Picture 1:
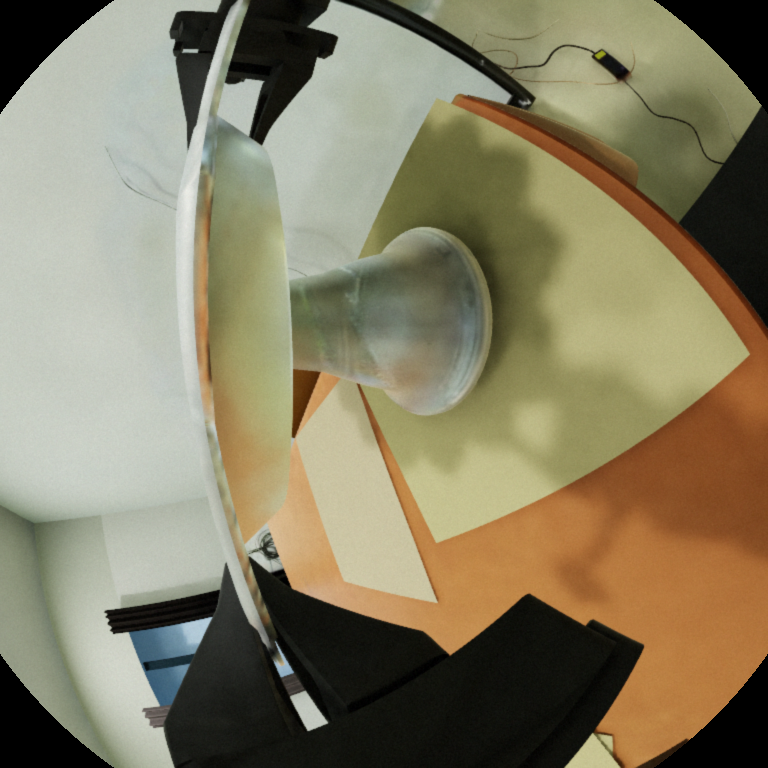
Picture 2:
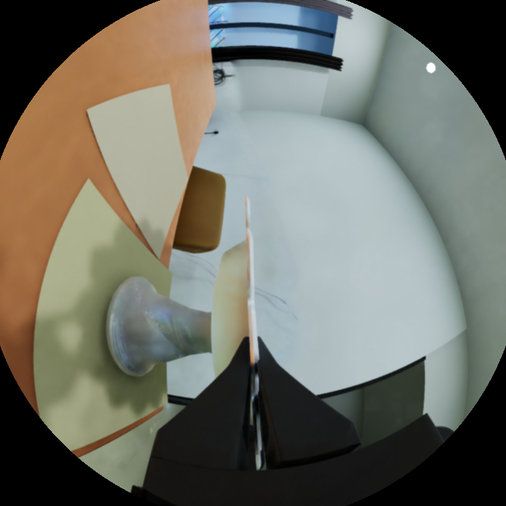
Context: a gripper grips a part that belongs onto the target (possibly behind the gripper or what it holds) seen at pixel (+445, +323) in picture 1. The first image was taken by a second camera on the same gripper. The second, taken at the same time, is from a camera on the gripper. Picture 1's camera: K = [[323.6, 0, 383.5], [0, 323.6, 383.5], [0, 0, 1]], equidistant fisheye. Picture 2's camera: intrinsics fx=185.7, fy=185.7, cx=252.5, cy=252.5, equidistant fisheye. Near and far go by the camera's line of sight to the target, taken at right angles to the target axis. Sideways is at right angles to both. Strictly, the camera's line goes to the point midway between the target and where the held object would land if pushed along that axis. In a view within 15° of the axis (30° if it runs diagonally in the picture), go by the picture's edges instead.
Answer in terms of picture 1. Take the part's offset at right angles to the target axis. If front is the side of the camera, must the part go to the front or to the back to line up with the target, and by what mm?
To the front, 18 mm.
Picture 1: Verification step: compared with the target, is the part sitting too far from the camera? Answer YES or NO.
YES
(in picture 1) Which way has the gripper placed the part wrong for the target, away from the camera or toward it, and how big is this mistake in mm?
Away from the camera, 18 mm.
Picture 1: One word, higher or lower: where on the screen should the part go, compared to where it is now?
lower
